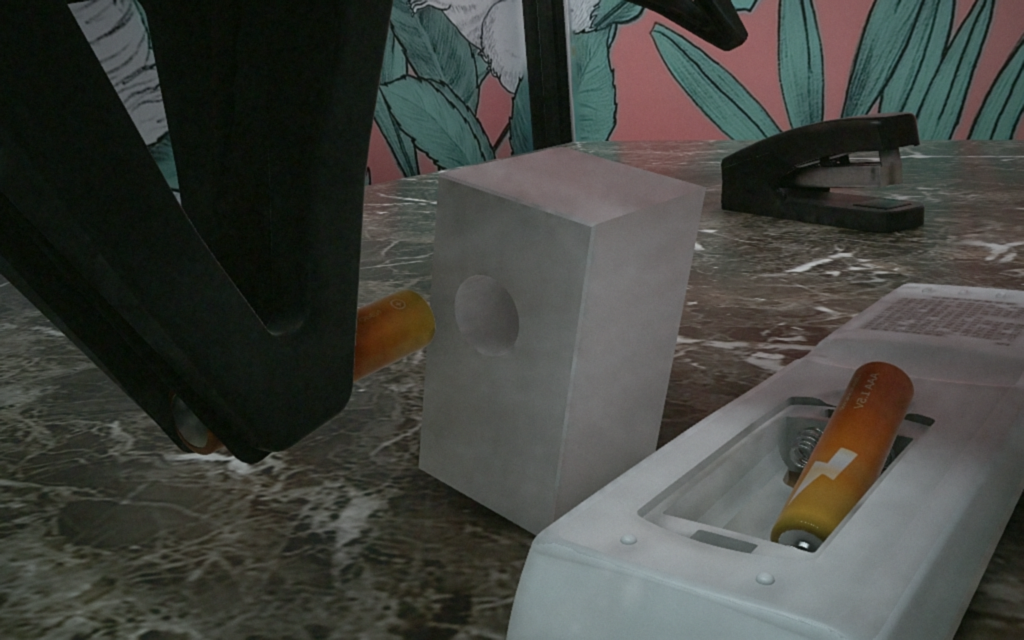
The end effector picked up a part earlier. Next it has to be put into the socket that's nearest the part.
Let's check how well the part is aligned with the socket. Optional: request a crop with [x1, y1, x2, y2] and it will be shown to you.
[330, 140, 590, 400]
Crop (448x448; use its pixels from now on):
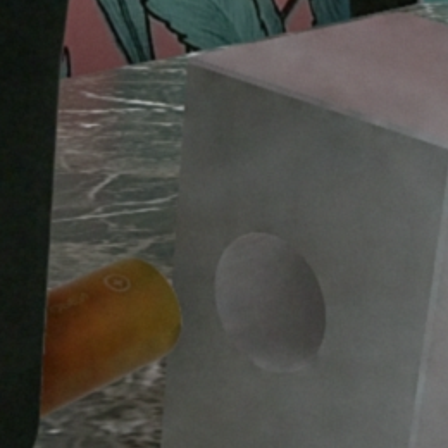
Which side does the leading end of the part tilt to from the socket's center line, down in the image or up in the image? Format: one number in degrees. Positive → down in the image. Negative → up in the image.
-3.1
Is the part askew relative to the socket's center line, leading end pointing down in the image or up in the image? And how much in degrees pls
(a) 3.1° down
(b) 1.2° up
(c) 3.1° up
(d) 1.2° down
c
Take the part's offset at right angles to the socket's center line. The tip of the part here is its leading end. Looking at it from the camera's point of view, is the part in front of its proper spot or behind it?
behind
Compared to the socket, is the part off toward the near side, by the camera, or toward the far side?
Toward the far side, 1.0 mm.
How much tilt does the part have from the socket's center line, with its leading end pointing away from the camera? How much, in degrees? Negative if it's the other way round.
-0.9
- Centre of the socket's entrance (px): (268, 303)
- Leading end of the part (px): (153, 302)
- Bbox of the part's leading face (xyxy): [116, 253, 192, 351]
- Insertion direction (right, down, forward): [0.62, -0.26, 0.74]
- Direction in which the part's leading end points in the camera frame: [0.61, -0.32, 0.72]
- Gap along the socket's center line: 13.7 mm
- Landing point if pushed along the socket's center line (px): (247, 267)
